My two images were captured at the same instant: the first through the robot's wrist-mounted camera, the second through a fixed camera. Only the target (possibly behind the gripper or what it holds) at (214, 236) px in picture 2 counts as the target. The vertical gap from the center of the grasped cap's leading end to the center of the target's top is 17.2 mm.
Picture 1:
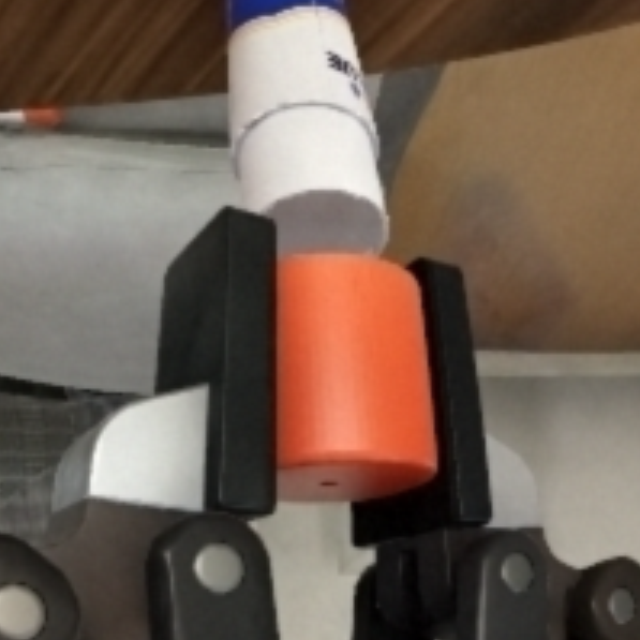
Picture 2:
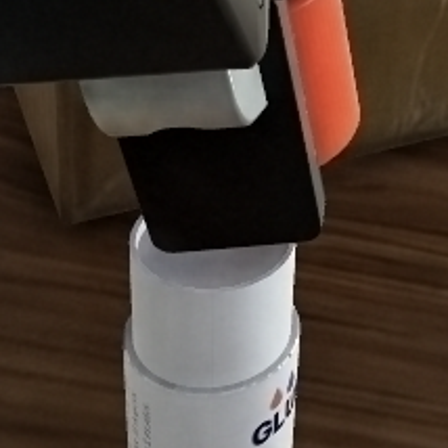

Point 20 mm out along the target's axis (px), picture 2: (216, 125)

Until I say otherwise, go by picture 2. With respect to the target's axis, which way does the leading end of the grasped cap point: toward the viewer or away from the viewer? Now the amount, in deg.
Away, 2°

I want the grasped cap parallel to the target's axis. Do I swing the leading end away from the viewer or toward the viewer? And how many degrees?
Toward, 2°

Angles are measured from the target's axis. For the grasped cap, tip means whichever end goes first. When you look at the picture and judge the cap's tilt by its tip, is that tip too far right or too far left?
The tip is too far right.

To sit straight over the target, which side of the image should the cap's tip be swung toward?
Left
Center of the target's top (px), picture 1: (317, 240)
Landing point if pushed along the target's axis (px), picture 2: (261, 217)

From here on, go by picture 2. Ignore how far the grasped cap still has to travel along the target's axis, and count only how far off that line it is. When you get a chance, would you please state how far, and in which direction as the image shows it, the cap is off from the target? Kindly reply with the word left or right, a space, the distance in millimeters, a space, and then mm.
right 6.5 mm
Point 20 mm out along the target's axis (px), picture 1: (331, 345)
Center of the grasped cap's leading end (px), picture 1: (320, 298)
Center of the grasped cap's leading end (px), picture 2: (265, 125)

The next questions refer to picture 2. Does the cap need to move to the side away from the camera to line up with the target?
No
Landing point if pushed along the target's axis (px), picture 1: (309, 207)

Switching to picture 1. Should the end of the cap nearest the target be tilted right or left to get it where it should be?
left

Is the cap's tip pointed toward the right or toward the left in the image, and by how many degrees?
Toward the right, 4°
